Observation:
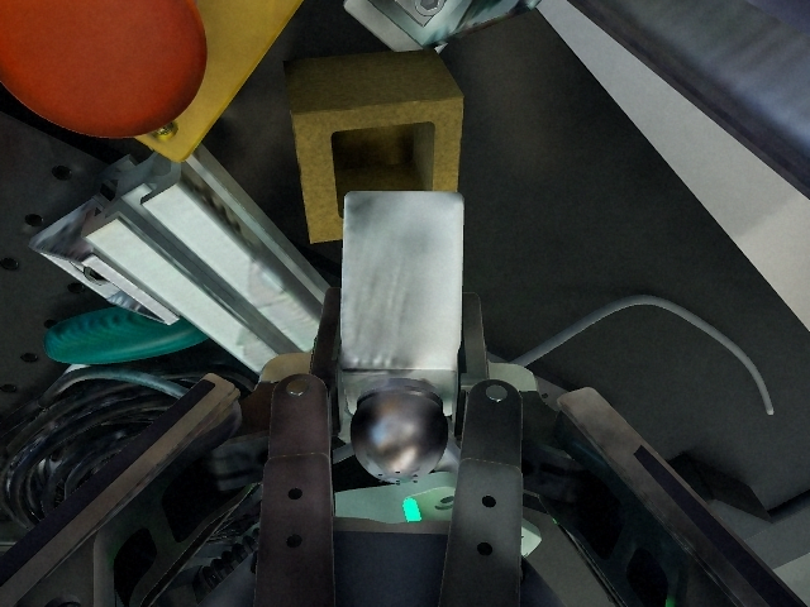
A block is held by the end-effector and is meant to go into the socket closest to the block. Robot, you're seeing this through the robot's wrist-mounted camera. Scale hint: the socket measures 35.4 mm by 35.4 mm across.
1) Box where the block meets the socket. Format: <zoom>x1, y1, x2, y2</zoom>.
<zoom>180, 20, 680, 520</zoom>
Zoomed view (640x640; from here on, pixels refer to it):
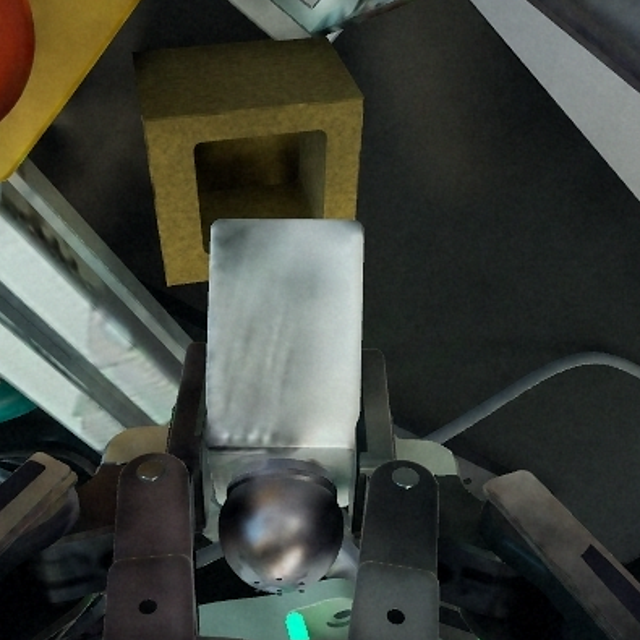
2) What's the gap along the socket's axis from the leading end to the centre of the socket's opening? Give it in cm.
3.3 cm
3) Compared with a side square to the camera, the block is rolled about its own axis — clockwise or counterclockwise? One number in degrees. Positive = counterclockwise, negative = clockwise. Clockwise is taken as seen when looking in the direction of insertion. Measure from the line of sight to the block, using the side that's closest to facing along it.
1.5
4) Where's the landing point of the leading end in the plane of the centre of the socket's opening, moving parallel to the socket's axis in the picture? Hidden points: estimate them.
[263, 195]
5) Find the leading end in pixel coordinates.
[287, 266]
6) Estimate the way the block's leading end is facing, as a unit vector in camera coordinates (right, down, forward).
[0.02, -0.83, 0.55]
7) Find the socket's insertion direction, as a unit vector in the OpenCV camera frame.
[-0.21, -0.70, 0.69]
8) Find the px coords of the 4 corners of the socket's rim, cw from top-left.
[192, 143], [327, 128], [322, 239], [203, 254]
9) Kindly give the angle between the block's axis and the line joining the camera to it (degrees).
49.3°
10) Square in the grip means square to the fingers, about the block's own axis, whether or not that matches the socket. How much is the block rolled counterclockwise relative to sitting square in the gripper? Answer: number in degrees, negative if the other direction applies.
1.2
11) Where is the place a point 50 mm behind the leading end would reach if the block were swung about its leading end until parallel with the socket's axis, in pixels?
[339, 419]
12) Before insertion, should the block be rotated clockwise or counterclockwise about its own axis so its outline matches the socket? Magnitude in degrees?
clockwise, 1.5°
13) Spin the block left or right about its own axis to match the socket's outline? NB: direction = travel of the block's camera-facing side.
right
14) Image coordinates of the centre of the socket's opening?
[262, 195]
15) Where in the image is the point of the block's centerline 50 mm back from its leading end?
[283, 449]
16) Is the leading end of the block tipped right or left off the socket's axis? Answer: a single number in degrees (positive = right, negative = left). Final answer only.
15.4
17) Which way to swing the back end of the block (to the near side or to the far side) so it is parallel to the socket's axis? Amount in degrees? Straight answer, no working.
near side, 7.9°
